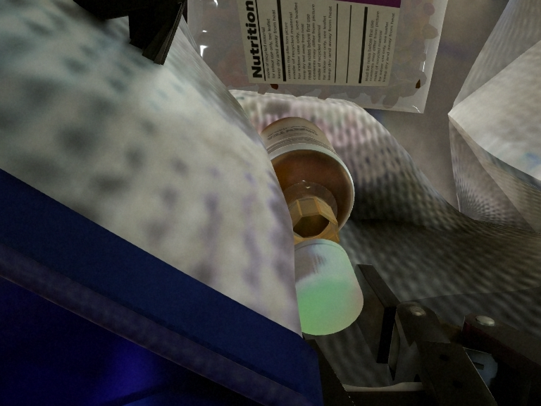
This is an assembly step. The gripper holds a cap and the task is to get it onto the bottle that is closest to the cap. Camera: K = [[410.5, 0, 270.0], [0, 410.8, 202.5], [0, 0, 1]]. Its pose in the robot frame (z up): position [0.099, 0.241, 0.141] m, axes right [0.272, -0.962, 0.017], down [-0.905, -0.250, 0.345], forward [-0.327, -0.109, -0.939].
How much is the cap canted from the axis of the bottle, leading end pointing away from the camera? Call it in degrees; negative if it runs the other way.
-12
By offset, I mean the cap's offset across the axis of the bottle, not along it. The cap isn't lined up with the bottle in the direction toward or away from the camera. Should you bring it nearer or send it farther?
Nearer
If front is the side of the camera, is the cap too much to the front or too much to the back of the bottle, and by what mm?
Too much to the back, 3.0 mm.
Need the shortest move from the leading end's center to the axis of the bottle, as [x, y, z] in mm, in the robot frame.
[4.4, -1.5, 0.0]
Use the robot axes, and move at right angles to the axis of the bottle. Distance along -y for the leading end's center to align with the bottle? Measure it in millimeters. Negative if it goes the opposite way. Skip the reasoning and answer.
1.5
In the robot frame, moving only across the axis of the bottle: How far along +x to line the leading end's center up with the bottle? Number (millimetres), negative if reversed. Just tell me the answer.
4.4
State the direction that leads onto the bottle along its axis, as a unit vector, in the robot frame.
[0.00, 0.00, -1.00]
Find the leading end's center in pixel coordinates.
(313, 267)
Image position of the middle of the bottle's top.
(313, 236)
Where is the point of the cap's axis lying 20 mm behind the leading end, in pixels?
(320, 301)
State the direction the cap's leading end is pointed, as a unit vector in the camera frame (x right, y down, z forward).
[-0.04, -0.53, 0.85]
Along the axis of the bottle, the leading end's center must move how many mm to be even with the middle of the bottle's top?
23.2 mm
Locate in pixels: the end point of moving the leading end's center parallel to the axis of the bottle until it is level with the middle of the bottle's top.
(307, 243)
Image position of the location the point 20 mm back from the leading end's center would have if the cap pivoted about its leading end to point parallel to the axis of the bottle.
(319, 293)
